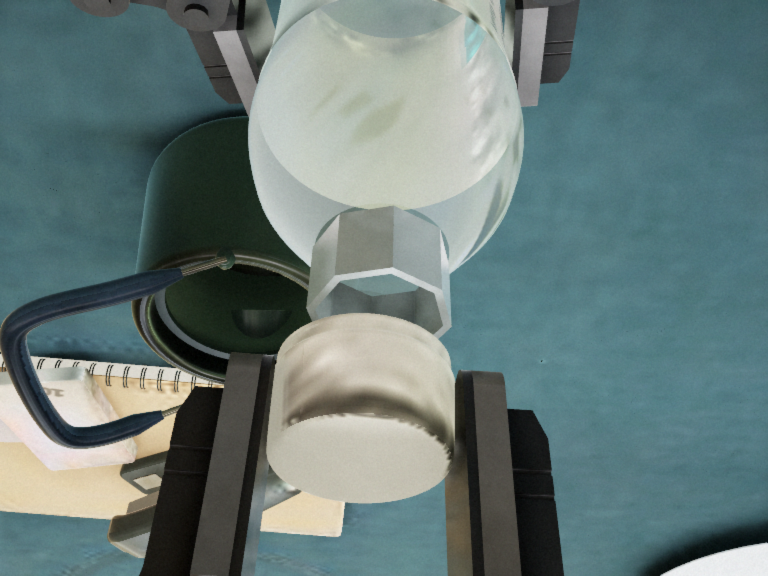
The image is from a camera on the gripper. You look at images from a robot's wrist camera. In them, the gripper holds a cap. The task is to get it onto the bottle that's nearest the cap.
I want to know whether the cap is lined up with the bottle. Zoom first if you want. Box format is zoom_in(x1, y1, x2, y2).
zoom_in(210, 240, 540, 570)
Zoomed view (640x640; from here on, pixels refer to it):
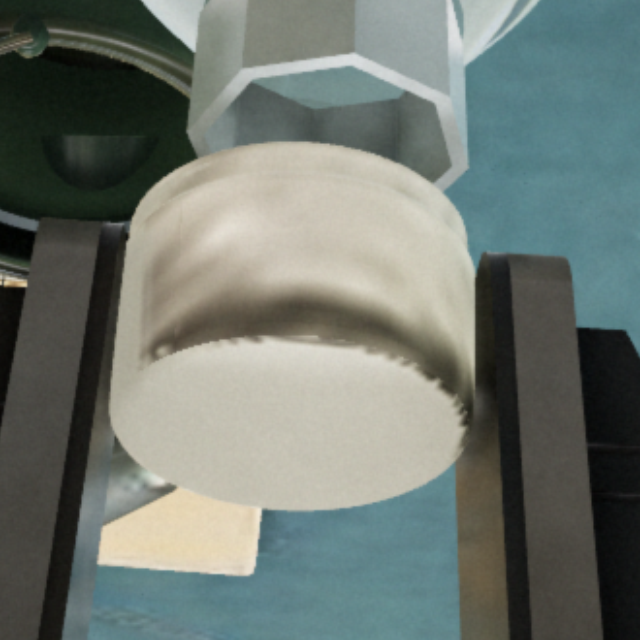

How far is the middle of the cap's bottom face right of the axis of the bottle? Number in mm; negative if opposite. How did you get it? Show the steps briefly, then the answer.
Leading end at (298, 243), bottle at (328, 151)
Gap along the axis ≈ 7.5 mm
Pushed straight on, it lands at (302, 178)
Its miss has a component of 25.3 px left
Scale that way ≈ 10.97 px/mm
Offset = 25.3 / 10.97 = 2.3 mm
Final answer: -2.3

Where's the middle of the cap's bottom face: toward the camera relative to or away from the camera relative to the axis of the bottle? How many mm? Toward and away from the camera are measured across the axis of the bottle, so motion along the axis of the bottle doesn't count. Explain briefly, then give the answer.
Leading end at (298, 243), bottle at (328, 151)
Gap along the axis ≈ 7.5 mm
Pushed straight on, it lands at (302, 178)
Its miss has a component of 28.2 px away from the camera
Scale that way ≈ 7.07 px/mm
Offset = 28.2 / 7.07 = 4.0 mm
Final answer: Away, 4.0 mm

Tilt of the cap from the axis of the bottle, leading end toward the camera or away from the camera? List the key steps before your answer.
Leading end at (298, 243)
10 mm back along its center line: (294, 340)
If it were straight, that would be at (293, 337)
The difference has a component of 3.1 px away from the camera
At about 6.68 px/mm, that's 3.1 / 6.68 = 0.5 mm
Its back end leans asin(0.5 / 10) = 3° that way, so its leading end points toward the camera
Final answer: Toward
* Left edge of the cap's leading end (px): (130, 237)
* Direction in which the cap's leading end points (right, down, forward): [0.02, -0.77, 0.64]
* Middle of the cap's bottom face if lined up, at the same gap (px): (326, 216)
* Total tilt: 3°
